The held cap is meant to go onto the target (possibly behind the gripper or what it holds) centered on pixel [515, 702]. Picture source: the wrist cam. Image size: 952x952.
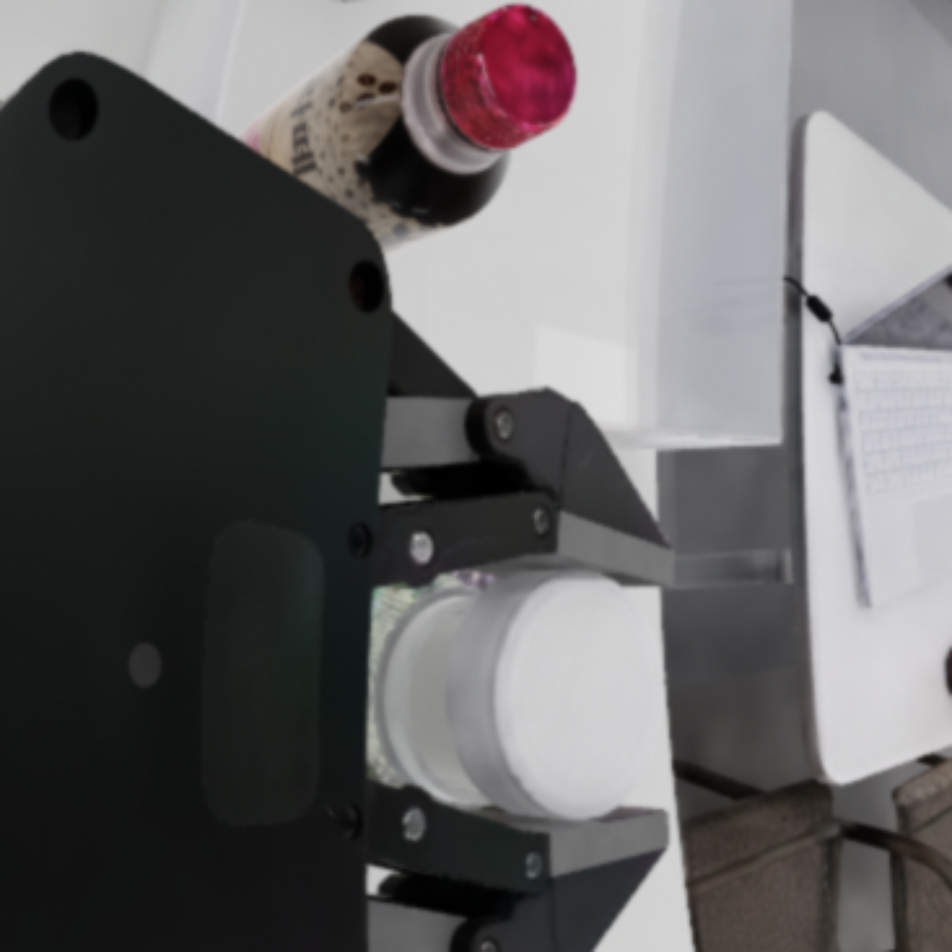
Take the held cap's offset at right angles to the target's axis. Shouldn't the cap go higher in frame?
No

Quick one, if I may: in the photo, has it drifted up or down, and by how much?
Up, 2 mm

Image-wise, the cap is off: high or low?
High

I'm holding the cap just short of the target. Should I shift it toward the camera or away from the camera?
I should shift it away from the camera.

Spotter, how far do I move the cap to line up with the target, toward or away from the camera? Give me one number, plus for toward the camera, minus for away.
-11 mm

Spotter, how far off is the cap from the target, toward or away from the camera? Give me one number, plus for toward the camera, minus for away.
+11 mm
